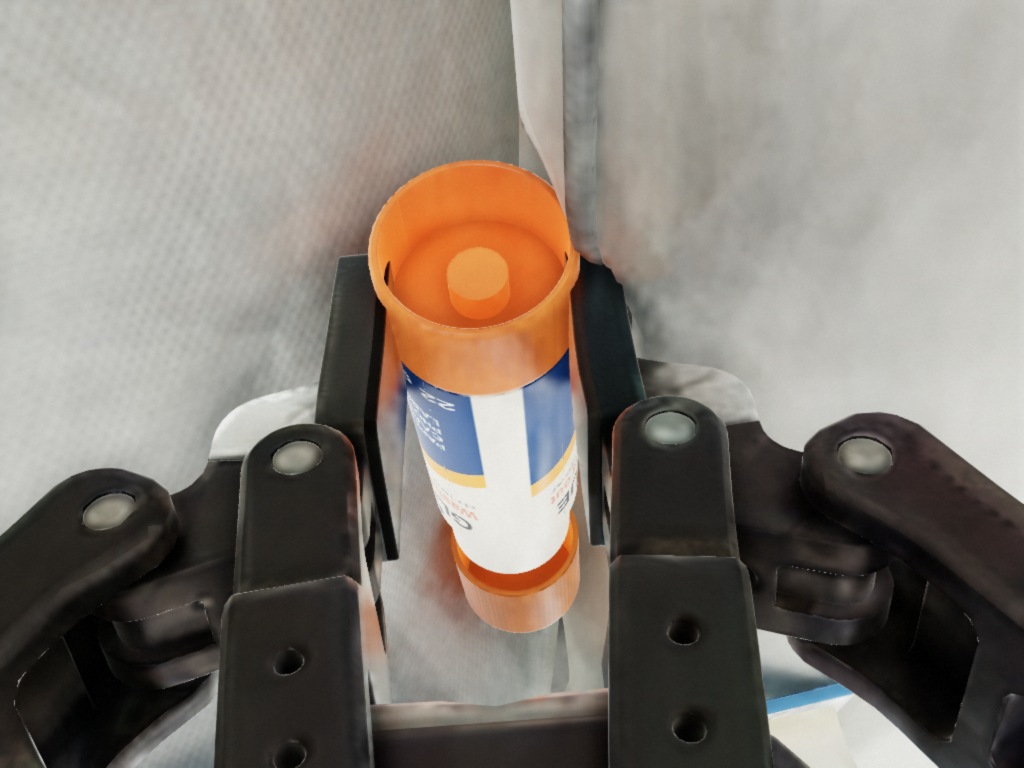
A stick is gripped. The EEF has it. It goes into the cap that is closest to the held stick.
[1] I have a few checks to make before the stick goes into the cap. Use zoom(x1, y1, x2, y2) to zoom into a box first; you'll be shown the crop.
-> zoom(350, 240, 780, 670)
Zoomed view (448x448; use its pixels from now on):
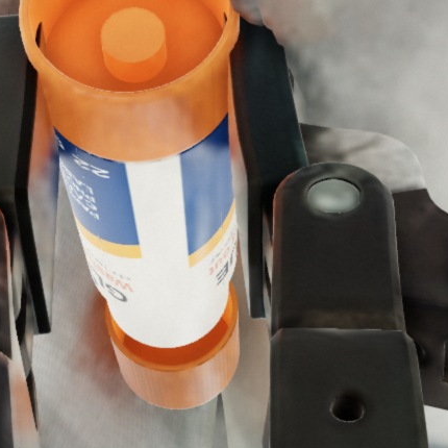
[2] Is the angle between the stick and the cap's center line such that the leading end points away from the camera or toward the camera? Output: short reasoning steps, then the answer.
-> If it were straight, the stick would be seen about 25° from end-on
It's seen about 20° from end-on
Its back end leans 25 - 20 = 5° toward the camera, so its leading end points away from the camera
Answer: away
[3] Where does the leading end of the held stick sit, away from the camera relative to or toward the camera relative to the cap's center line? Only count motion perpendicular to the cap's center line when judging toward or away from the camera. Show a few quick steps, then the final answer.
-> Leading end at [167, 288], cap at [171, 307]
Gap along the axis ≈ 12.7 mm
Pushed straight in, it lands at [171, 315]
Its miss has a component of 7.2 px toward the camera
Scale that way ≈ 4.6 px/mm
Offset = 7.2 / 4.6 = 1.6 mm
Answer: toward
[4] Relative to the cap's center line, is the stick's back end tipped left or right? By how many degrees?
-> 1° right
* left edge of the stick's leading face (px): [106, 298]
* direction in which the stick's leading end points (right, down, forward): [0.05, 0.45, 0.89]
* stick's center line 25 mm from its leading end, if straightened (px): [157, 228]
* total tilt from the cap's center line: 5°
